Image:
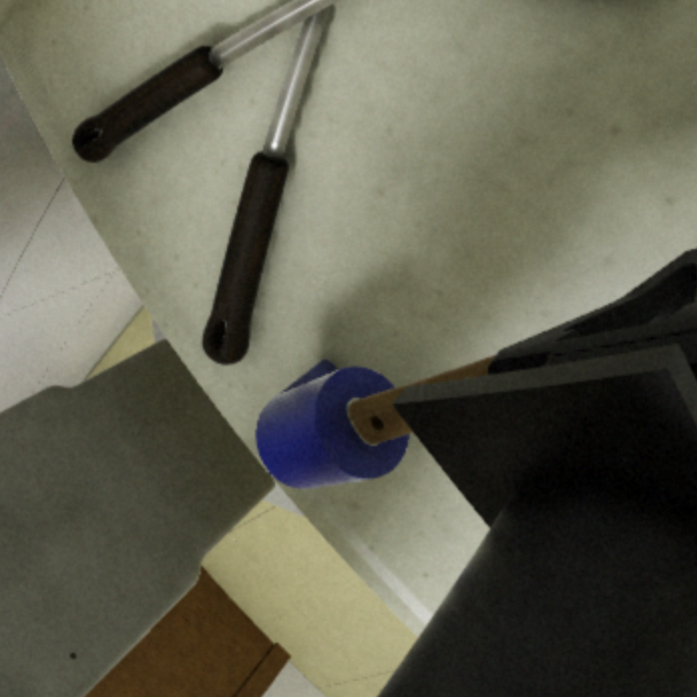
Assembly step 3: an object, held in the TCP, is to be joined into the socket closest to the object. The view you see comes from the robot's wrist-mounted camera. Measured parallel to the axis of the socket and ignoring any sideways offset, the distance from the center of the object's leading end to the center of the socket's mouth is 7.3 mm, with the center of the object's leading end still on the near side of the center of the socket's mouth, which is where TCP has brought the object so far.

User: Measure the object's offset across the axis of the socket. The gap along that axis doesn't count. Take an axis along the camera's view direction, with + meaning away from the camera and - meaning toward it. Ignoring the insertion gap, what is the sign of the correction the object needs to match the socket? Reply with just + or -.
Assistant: +

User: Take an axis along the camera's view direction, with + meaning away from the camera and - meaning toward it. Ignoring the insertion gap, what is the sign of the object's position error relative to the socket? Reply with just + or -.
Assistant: -

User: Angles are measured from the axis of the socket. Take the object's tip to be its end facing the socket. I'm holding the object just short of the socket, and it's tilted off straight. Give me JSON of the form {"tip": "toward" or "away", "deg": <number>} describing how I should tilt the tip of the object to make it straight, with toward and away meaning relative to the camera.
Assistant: {"tip": "away", "deg": 11.4}

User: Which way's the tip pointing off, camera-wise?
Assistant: Toward the camera.

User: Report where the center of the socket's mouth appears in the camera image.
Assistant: (365, 421)

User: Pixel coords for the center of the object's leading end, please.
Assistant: (358, 424)

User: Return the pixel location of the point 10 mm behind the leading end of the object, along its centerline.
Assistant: (374, 419)

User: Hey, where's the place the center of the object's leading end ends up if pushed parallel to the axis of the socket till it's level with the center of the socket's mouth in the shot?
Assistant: (349, 426)

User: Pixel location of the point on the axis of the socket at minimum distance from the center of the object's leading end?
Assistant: (374, 419)
